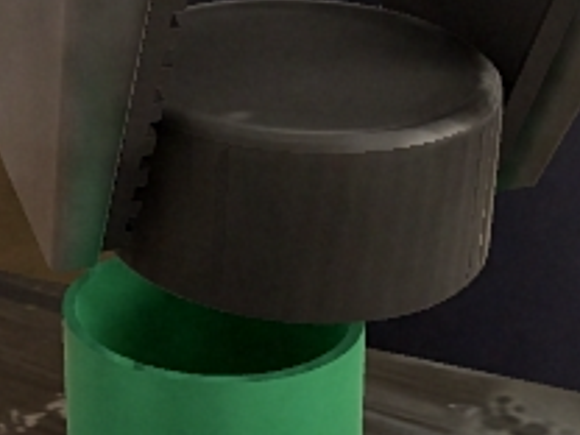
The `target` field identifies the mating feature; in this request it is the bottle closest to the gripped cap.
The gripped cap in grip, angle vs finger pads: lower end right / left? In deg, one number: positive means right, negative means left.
-1
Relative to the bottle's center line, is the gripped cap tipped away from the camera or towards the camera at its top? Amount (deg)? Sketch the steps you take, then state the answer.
If it were straight, the gripped cap would be seen about 65° from end-on
It's seen about 61° from end-on
Its top leans 65 - 61 = 4° towards the camera, so its lower end points away from the camera
=> 4° towards
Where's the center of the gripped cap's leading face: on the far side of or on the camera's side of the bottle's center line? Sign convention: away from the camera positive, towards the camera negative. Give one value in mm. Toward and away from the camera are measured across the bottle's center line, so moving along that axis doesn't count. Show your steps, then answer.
Lower end at (285, 224), bottle at (209, 307)
Gap along the axis ≈ 6.6 mm
Pushed straight on, it lands at (284, 285)
Its miss has a component of 25.0 px away from the camera
Scale that way ≈ 4.79 px/mm
Offset = 25.0 / 4.79 = 5.2 mm
=> 5.2
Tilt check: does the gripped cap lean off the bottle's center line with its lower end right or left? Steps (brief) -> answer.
Lower end at (285, 224)
10 mm back along its center line: (290, 131)
If it were straight, that would be at (286, 128)
The difference has a component of 4.3 px right
At about 11.17 px/mm, that's 4.3 / 11.17 = 0.4 mm
Its top leans asin(0.4 / 10) = 2° that way, so its lower end points left
=> Left
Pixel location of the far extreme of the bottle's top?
(212, 243)
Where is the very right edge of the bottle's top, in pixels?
(366, 315)
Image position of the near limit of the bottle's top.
(205, 383)
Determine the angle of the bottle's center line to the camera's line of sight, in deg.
62
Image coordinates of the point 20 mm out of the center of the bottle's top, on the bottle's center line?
(208, 114)
